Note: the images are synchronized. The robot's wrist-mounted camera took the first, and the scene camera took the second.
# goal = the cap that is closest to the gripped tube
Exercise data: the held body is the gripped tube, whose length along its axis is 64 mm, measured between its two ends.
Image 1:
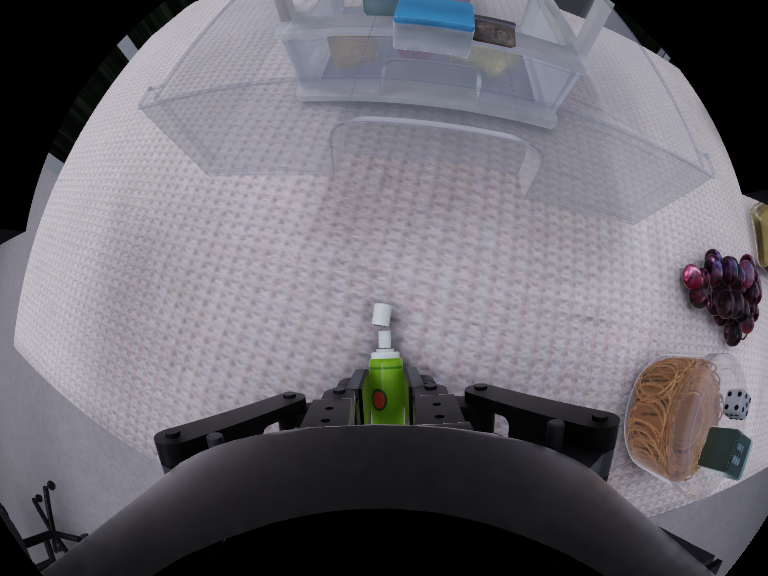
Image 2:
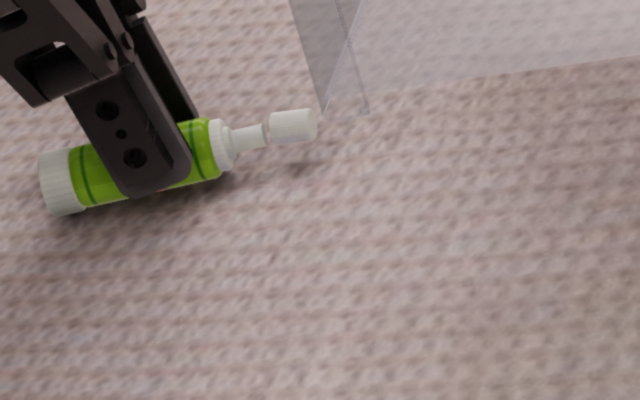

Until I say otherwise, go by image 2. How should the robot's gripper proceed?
Tilt the gripped tube's tail end 5.8° up in the image and 8.9° farther from the camera, pivoting on its leading end. Move the gripped tube 1.3 mm up in the image and 2.2 mm farther from the camera. Then guide it straight in.
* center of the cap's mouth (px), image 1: (380, 325)
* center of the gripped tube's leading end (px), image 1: (384, 331)
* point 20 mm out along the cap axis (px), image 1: (374, 363)
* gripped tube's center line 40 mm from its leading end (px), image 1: (387, 406)
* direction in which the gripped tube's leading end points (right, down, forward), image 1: [-0.04, -0.98, 0.19]
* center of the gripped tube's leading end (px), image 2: (264, 134)
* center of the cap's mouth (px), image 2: (274, 128)
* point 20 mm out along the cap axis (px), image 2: (208, 137)
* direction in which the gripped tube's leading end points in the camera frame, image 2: [0.96, -0.22, -0.15]
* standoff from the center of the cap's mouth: 2.4 mm
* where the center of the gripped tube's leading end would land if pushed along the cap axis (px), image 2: (272, 133)
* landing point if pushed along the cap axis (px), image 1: (385, 326)
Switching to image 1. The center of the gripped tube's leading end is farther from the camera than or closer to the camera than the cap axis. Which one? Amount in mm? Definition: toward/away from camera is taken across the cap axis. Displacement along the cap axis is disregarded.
0.0 mm
